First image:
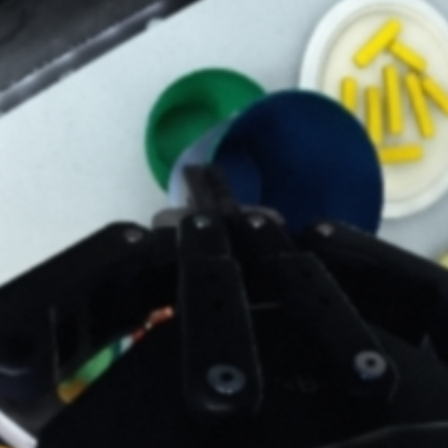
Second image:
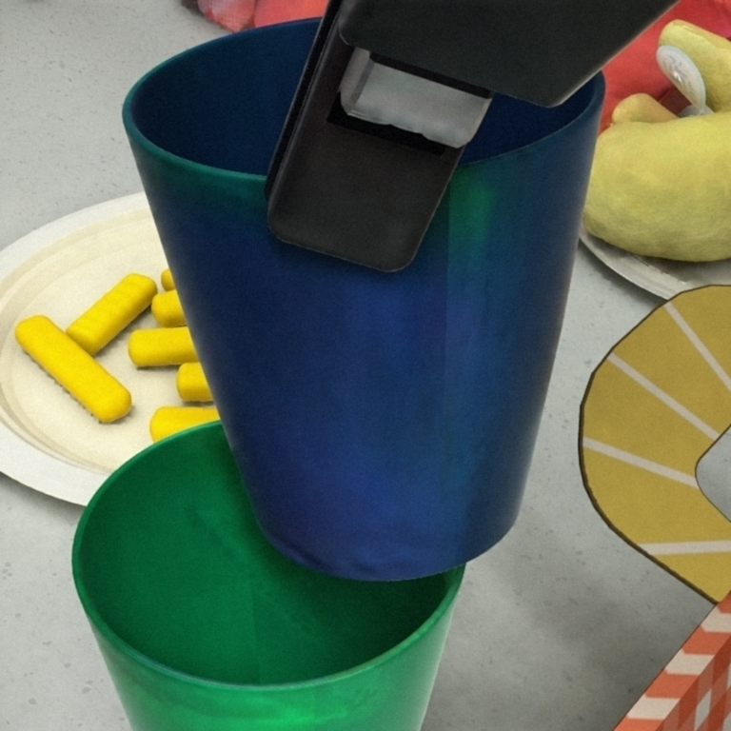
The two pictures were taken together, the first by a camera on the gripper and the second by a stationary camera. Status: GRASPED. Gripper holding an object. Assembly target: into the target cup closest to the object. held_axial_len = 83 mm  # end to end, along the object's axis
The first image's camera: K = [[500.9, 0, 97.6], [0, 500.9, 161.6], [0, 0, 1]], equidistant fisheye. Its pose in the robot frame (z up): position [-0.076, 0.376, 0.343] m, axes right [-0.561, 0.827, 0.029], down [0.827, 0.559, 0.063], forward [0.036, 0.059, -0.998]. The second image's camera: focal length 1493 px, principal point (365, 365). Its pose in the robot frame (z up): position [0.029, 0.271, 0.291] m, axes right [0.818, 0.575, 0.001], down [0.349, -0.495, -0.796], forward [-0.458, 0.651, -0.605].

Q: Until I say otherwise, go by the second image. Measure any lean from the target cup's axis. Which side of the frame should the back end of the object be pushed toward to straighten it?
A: Right
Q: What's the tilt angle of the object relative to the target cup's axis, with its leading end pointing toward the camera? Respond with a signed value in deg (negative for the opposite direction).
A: 6.9
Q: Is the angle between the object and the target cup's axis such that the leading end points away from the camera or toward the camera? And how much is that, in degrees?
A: toward, 6.9°
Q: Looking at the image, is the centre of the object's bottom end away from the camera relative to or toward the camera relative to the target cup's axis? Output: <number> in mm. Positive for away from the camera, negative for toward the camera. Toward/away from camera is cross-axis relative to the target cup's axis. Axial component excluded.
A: -5
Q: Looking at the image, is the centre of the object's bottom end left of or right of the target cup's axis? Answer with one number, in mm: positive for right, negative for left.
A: 23
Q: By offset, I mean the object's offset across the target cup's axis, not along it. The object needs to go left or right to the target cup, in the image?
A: Left
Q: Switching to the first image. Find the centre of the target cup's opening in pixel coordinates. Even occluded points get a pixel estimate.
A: (217, 141)
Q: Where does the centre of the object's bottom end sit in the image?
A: (216, 188)
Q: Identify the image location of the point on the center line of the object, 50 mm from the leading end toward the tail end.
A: (261, 194)
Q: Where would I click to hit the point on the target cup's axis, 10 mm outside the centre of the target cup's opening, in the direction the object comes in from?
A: (222, 141)
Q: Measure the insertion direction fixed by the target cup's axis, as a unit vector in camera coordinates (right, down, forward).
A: [-0.03, -0.06, 1.00]
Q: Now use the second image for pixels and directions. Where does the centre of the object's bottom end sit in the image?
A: (388, 498)
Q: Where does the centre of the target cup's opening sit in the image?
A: (270, 536)
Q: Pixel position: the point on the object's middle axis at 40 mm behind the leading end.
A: (376, 315)
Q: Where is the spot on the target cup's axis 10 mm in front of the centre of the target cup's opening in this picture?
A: (268, 498)
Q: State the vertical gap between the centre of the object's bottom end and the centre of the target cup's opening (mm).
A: 14 mm
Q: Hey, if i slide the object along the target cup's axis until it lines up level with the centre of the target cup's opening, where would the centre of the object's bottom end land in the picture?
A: (387, 551)
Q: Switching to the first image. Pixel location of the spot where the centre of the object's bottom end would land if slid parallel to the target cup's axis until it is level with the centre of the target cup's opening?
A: (210, 185)
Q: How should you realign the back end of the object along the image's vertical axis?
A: Tilt it down
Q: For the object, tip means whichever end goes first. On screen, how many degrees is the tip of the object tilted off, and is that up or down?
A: 5.0°, down
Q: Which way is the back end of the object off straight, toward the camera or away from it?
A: Away from the camera, by 5.7°.
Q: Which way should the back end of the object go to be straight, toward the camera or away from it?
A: Toward the camera, by 5.7°.
